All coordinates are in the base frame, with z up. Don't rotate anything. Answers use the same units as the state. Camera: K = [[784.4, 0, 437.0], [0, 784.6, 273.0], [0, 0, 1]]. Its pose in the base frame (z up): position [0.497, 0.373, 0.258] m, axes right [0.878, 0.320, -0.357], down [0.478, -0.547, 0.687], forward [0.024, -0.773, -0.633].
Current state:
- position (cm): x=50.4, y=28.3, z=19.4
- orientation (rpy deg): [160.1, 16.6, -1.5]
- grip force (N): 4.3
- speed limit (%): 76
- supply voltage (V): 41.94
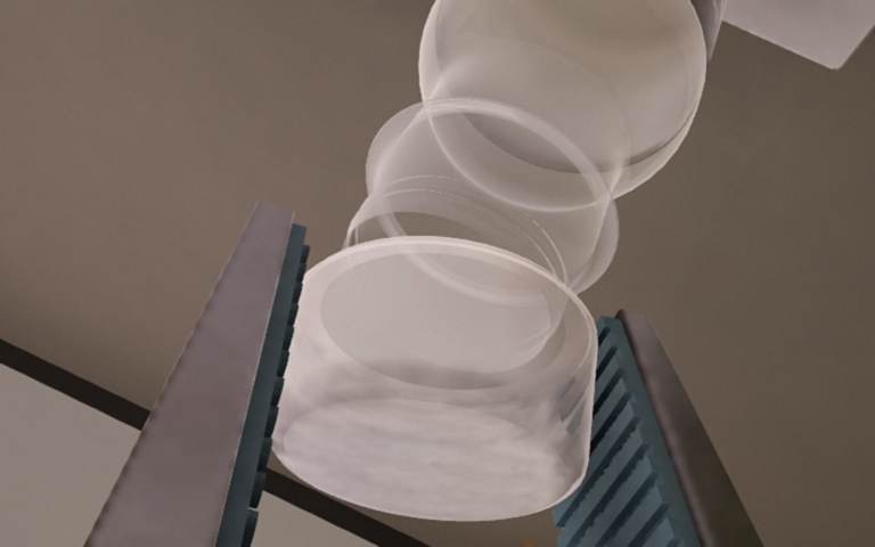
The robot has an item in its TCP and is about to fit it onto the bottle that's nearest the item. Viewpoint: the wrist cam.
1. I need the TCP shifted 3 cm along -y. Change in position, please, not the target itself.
x=0.0, y=-3.0, z=0.0

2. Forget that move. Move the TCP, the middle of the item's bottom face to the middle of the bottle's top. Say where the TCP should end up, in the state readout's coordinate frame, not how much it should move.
x=50.2, y=28.3, z=18.6
